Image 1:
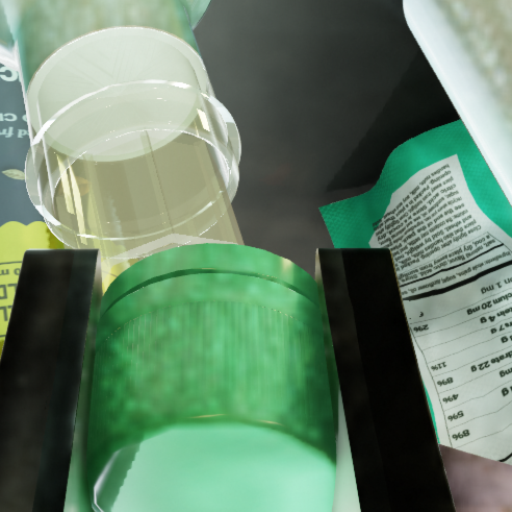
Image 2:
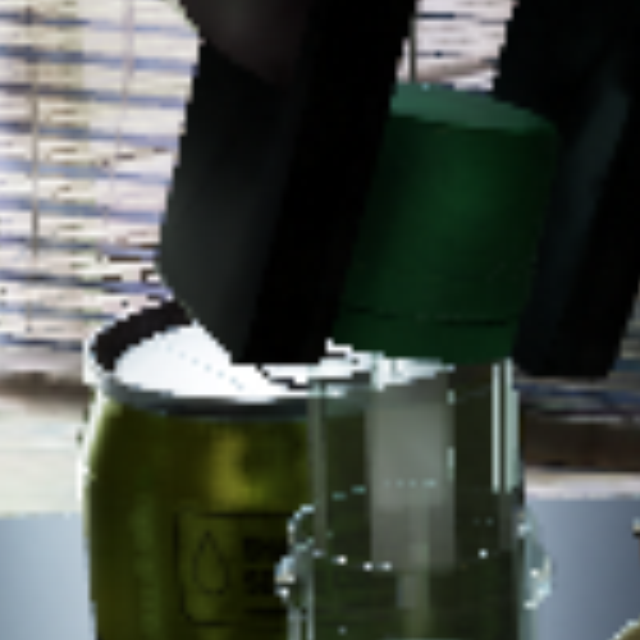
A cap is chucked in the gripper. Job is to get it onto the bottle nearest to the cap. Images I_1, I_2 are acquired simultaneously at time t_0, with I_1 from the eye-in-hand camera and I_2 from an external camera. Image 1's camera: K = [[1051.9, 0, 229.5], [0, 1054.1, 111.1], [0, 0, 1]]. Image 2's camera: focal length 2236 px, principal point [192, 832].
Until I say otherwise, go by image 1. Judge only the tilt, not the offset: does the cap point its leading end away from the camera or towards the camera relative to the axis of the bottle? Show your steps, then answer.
If it were straight, the cap would be seen about 57° from end-on
It's seen about 52° from end-on
Its rear end leans 57 - 52 = 5° towards the camera, so its leading end points away from the camera
Answer: away
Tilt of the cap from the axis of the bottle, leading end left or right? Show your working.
Leading end at [214, 321]
10 mm back along its center line: [214, 402]
If it were straight, that would be at [237, 404]
The difference has a component of 21.8 px left
At about 10.18 px/mm, that's 21.8 / 10.18 = 2.1 mm
Its rear end leans asin(2.1 / 10) = 12° that way, so its leading end points right
Answer: right
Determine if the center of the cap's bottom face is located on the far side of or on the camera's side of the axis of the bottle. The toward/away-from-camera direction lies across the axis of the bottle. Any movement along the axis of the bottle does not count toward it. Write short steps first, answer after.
Image 1: leading end at [214, 321], bottle at [167, 293]
Image 2: leading end at [378, 324], bottle at [408, 375]
Let g be the gap along the axis, d the offset away from image 1's camera, and s the offset to the right in image 1
s ≈ 4.1 mm
In image 1 it looks 4.0 mm out along the axis: 0.81 g + 0.58 d - 0.01 s = 4.0
In image 2 it looks -2.6 mm across the axis (right is positive): -0.58 d - 0.81 s = -2.6
Solving: g = 5.9 mm, d = -1.2 mm
Answer: camera's side
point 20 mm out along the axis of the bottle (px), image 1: [208, 459]
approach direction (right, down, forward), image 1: [-0.24, -0.68, 0.69]
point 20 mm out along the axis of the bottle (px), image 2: [402, 155]
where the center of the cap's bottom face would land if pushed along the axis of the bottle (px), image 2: [380, 387]
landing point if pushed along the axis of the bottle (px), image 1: [201, 276]
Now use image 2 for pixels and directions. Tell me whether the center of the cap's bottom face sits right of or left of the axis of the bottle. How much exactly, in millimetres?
left, 2.6 mm
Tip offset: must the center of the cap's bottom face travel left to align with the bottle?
no
